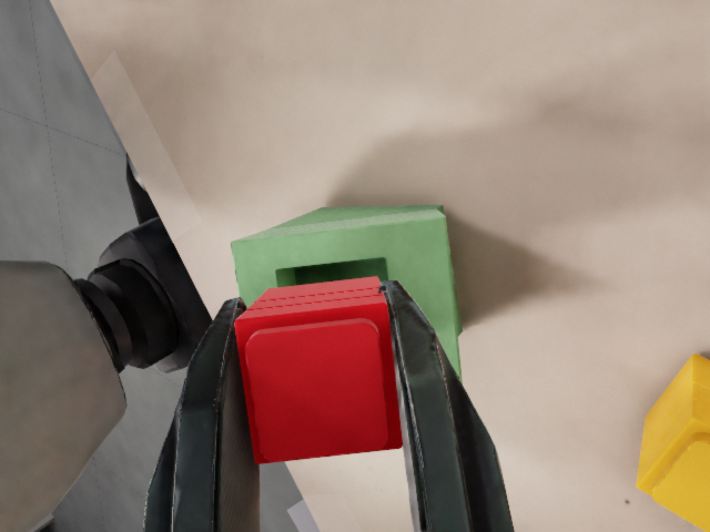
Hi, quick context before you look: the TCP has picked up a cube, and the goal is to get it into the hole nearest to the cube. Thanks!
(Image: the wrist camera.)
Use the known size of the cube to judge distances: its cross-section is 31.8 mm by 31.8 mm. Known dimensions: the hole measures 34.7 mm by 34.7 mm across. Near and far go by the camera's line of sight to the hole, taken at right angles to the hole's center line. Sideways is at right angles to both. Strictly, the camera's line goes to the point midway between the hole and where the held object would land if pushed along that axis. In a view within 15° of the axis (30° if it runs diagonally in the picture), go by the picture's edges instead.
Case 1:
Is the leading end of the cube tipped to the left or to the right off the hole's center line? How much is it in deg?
Left, 4°
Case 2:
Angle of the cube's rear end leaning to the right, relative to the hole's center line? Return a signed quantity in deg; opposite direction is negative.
4
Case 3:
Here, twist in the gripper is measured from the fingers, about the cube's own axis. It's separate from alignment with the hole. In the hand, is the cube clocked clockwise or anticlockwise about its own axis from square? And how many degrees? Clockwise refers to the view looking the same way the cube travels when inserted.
0°
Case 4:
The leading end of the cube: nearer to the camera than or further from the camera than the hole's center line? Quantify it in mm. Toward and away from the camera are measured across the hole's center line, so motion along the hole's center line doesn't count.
Further, 1.5 mm
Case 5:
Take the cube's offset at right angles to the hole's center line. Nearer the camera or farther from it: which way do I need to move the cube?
Nearer the camera.
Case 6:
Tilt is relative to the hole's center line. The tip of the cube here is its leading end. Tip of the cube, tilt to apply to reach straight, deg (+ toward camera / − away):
4°
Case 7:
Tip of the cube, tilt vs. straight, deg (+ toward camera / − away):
-4°
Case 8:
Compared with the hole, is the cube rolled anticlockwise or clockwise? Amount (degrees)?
Clockwise, 1°
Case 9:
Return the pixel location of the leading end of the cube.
(328, 337)
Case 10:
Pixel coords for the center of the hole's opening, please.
(336, 317)
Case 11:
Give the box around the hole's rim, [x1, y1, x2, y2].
[274, 256, 398, 375]
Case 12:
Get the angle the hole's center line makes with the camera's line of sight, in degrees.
17°
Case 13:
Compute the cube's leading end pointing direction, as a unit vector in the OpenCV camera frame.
[0.00, -0.12, 0.99]
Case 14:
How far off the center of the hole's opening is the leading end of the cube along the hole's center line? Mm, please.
15.9 mm
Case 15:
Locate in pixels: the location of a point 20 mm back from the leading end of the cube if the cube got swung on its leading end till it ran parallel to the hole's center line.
(317, 362)
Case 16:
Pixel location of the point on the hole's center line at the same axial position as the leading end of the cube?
(329, 332)
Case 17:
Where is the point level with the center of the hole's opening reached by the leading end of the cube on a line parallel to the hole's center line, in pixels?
(336, 322)
